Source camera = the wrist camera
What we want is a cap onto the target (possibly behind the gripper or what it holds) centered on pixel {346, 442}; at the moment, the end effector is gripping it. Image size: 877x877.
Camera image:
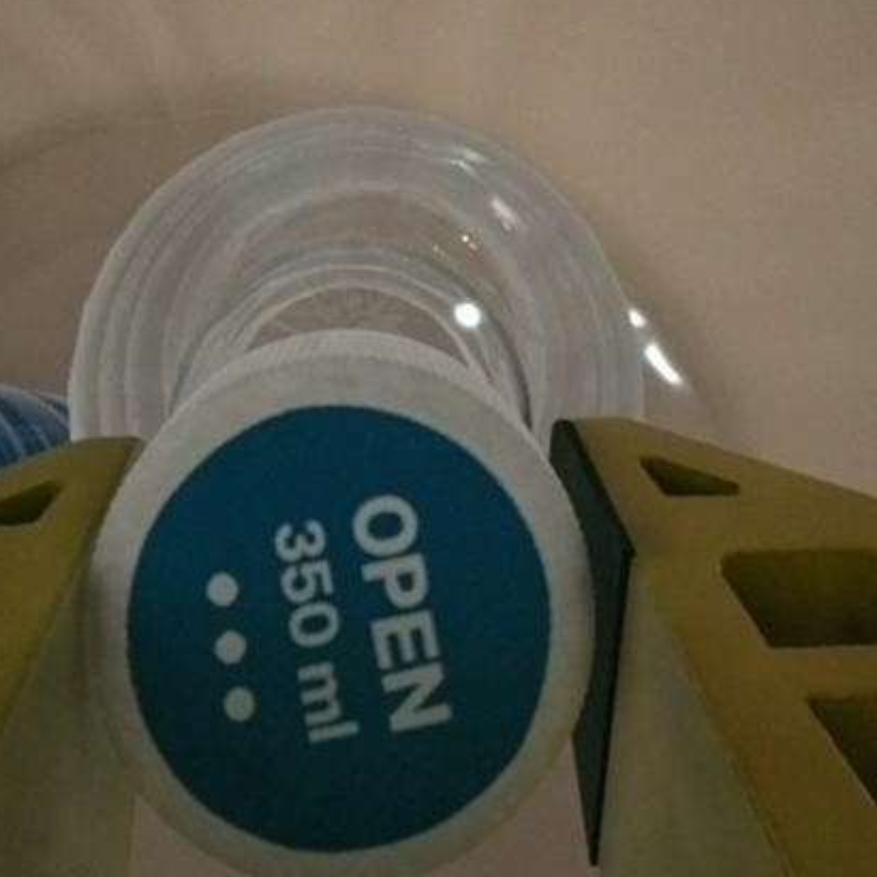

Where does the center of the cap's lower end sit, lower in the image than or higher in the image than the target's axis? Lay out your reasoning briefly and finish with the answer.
Leading end at (344, 554), target at (346, 442)
Gap along the axis ≈ 3.2 mm
Pushed straight on, it lands at (345, 545)
Its miss has a component of 102.1 px toward the bottom of the picture
Scale that way ≈ 14.54 px/mm
Offset = 102.1 / 14.54 = 7.0 mm
Answer: Lower
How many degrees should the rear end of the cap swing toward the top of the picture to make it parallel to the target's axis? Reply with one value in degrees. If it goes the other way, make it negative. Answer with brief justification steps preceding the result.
Leading end at (344, 554)
10 mm back along its center line: (342, 598)
If it were straight, that would be at (340, 588)
The difference has a component of 10.2 px toward the bottom of the picture
At about 17.4 px/mm, that's 10.2 / 17.4 = 0.6 mm
Its rear end leans asin(0.6 / 10) = 3° that way, so its leading end points toward the top of the picture
Answer: 3
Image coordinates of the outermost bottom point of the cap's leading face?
(343, 789)
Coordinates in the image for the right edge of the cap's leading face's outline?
(564, 552)
